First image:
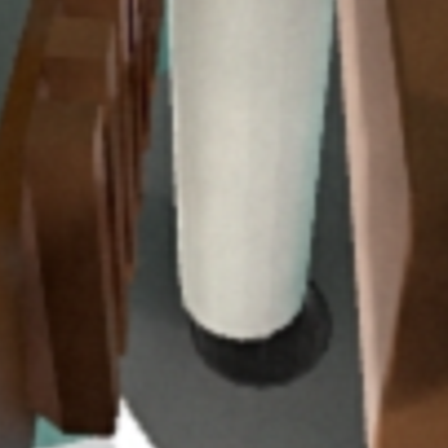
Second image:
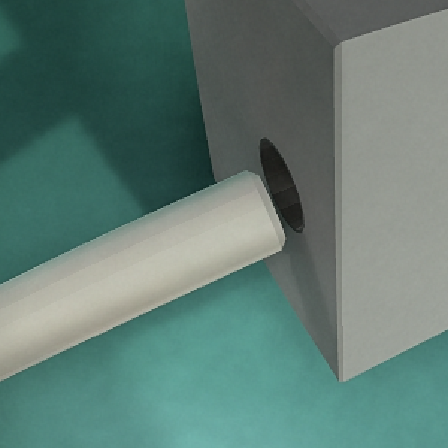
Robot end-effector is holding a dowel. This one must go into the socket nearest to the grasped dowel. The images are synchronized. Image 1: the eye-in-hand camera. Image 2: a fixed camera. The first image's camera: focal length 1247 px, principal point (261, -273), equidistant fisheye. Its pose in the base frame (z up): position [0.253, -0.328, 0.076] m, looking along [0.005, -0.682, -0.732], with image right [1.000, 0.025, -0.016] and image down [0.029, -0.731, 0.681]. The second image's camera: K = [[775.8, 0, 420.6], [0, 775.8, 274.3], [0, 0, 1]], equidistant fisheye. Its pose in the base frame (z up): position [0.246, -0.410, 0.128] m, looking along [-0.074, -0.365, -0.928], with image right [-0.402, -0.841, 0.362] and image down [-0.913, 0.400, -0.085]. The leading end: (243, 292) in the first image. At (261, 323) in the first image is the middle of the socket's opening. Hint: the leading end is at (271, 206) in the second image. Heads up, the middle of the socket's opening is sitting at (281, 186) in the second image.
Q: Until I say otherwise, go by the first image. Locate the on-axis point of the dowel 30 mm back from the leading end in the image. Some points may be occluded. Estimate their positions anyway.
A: (249, 73)
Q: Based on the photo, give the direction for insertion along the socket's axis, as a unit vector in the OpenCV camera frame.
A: [-0.02, 0.73, 0.68]
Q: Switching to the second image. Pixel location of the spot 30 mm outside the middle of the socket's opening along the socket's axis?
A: (45, 288)
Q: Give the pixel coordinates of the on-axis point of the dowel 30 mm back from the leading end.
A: (49, 308)
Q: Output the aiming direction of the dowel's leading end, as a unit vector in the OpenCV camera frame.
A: [0.89, -0.41, 0.21]
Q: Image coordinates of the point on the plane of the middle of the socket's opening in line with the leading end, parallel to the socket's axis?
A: (282, 202)
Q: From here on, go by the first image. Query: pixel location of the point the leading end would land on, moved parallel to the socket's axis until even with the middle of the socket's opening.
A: (242, 298)
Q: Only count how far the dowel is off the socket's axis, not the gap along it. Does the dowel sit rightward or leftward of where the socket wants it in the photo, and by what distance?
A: Leftward, 1.7 mm
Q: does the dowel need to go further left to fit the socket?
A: no
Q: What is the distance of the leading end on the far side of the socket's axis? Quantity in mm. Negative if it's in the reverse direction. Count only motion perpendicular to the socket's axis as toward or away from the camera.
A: +2.4
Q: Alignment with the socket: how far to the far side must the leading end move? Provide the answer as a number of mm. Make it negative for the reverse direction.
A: -2.4
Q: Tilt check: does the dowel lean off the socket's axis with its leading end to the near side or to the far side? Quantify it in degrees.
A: near side, 9°
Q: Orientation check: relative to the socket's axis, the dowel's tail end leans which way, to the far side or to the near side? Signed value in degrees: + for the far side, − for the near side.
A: +9
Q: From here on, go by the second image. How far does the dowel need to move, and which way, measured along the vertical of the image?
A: 1.9 mm toward the top
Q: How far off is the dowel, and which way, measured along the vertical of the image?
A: 1.9 mm toward the bottom
